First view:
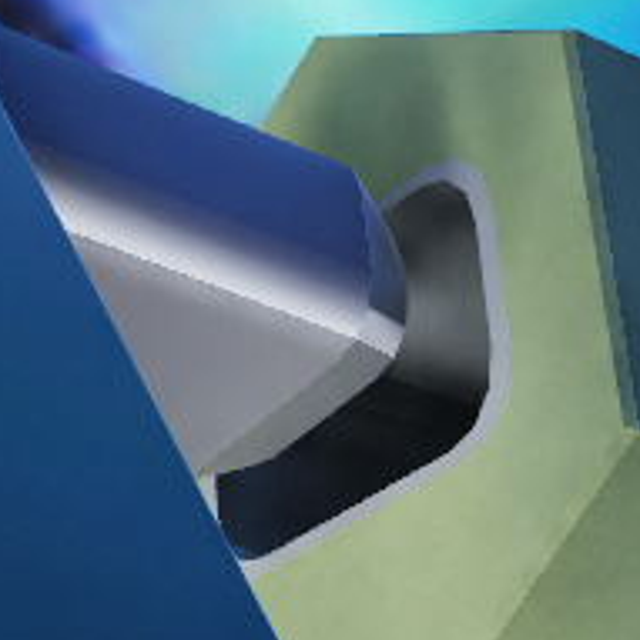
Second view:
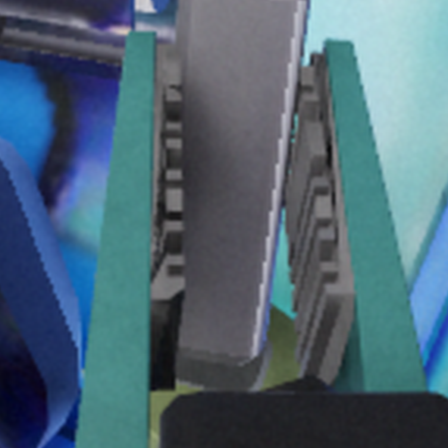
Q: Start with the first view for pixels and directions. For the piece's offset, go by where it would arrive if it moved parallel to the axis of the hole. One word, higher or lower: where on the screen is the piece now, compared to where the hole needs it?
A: higher

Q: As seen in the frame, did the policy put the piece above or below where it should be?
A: Above

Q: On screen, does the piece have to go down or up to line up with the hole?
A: Down

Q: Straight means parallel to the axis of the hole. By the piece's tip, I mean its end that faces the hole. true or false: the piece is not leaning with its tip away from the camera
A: true

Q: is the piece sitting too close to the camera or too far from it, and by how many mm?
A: too close to the camera, 1.7 mm

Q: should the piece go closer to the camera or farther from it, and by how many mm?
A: farther from the camera, 1.7 mm

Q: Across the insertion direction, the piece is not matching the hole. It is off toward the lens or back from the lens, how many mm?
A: Toward the lens, 1.7 mm.

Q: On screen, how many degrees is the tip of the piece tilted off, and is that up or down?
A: 2°, down

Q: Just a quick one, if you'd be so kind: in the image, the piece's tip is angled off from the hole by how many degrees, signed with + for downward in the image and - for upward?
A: +2°

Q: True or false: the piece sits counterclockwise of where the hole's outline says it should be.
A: True.

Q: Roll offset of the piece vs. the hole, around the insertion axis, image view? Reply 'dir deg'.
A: ccw 5

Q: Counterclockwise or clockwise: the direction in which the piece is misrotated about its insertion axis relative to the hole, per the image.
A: counterclockwise
